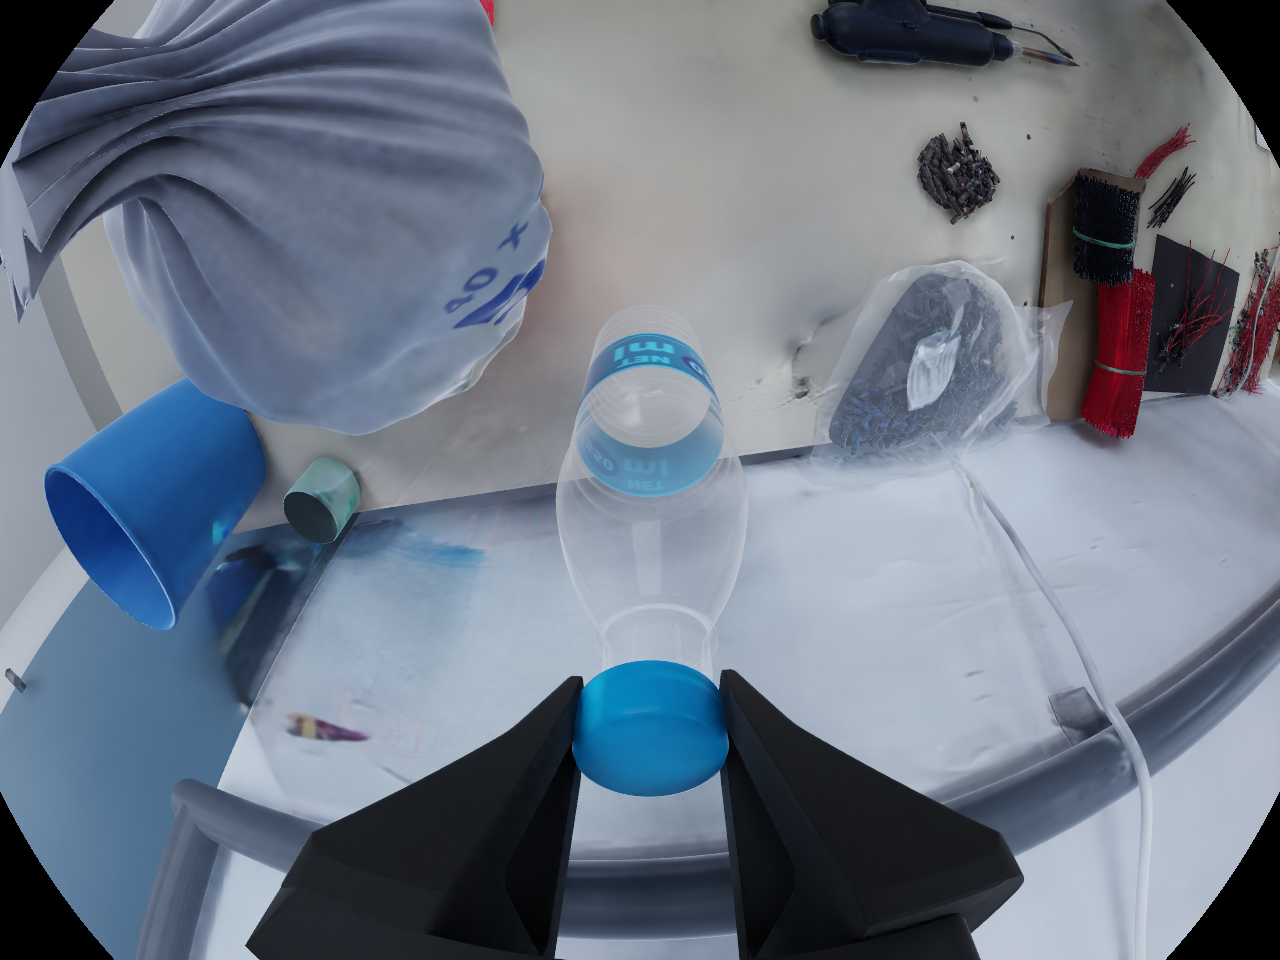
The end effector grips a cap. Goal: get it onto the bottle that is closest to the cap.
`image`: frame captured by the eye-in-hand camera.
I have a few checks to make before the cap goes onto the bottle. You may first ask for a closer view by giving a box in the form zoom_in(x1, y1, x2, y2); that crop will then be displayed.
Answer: zoom_in(520, 580, 780, 840)
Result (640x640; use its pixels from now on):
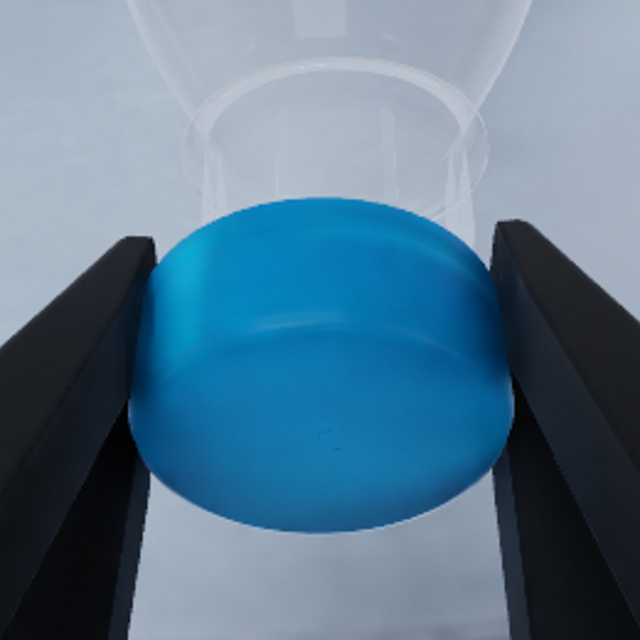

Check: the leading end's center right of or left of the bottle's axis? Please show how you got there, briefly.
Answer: Leading end at (319, 322), bottle at (338, 267)
Gap along the axis ≈ 6.4 mm
Pushed straight on, it lands at (319, 264)
Its miss has a component of 19.0 px left
Scale that way ≈ 10.6 px/mm
Offset = 19.0 / 10.6 = 1.8 mm
Answer: Left

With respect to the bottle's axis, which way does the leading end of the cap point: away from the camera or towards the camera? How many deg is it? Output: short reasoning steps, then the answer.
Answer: If it were straight, the cap would be seen about 62° from end-on
It's seen about 48° from end-on
Its back end leans 62 - 48 = 14° towards the camera, so its leading end points away from the camera
Answer: Away, 14 degrees

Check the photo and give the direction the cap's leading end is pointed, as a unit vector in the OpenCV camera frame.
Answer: [0.00, -0.36, 0.93]

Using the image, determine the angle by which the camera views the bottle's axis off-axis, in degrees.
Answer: 59 degrees

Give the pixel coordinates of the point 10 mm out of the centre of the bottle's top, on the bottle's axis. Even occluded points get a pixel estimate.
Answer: (340, 359)

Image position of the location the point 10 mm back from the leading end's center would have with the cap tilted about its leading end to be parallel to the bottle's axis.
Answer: (321, 419)
